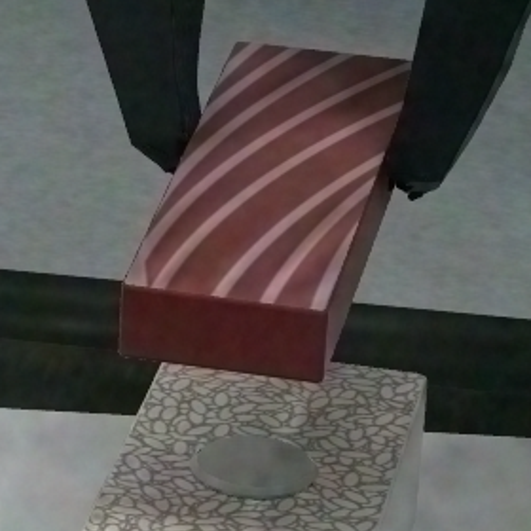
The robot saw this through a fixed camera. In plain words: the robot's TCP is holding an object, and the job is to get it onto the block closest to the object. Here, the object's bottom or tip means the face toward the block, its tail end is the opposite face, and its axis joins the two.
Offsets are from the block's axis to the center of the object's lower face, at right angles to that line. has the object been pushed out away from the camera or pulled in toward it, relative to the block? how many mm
pushed out away from the camera, 10 mm
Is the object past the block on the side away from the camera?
Yes
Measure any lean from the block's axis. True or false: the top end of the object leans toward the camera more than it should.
True
